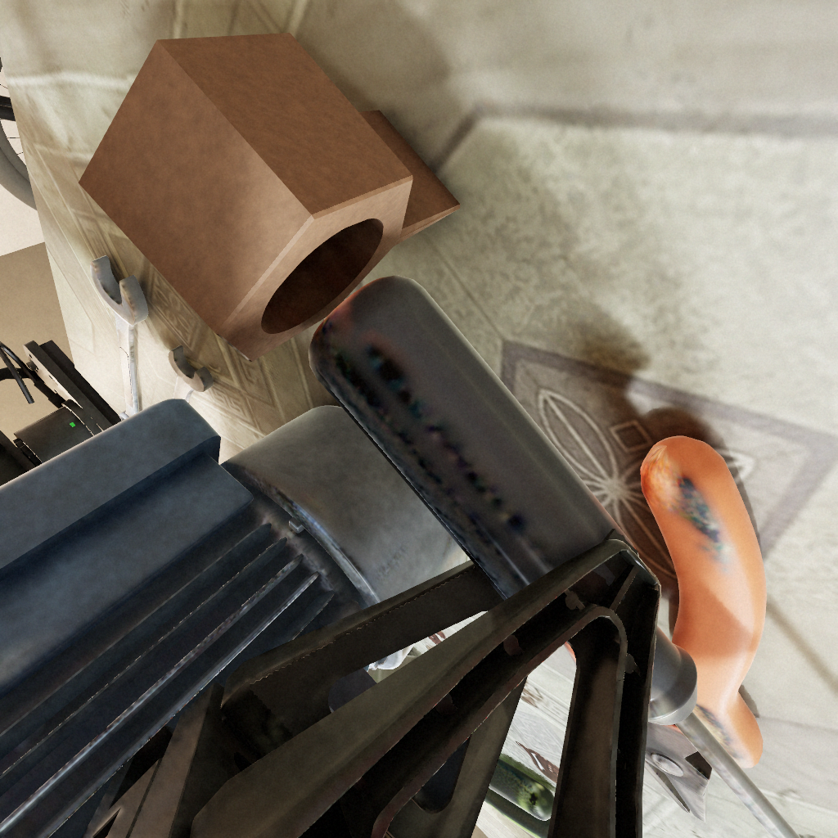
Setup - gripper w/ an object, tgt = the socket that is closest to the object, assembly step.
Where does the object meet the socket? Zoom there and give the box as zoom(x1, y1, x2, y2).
zoom(210, 130, 700, 620)
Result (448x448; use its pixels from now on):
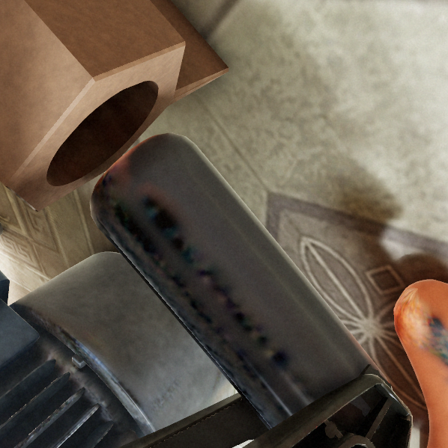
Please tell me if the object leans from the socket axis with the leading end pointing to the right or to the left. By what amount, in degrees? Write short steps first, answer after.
Leading end at [126, 163]
50 mm back along its center line: [267, 332]
If it were straight, that would be at [273, 327]
The difference has a component of 7.6 px to the left
At about 4.35 px/mm, that's 7.6 / 4.35 = 1.7 mm
Its tail end leans asin(1.7 / 50) = 2° that way, so its leading end points to the right
So: 2° right
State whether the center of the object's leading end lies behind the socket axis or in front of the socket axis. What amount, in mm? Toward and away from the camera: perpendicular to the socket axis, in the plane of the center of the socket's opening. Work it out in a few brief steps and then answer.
Leading end at [126, 163], socket at [104, 136]
Gap along the axis ≈ 6.1 mm
Pushed straight in, it lands at [108, 142]
Its miss has a component of 6.9 px away from the viewer
Scale that way ≈ 1.36 px/mm
Offset = 6.9 / 1.36 = 5.1 mm
So: 5.1 mm behind
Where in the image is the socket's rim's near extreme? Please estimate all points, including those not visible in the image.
[86, 116]
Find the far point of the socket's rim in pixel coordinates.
[117, 151]
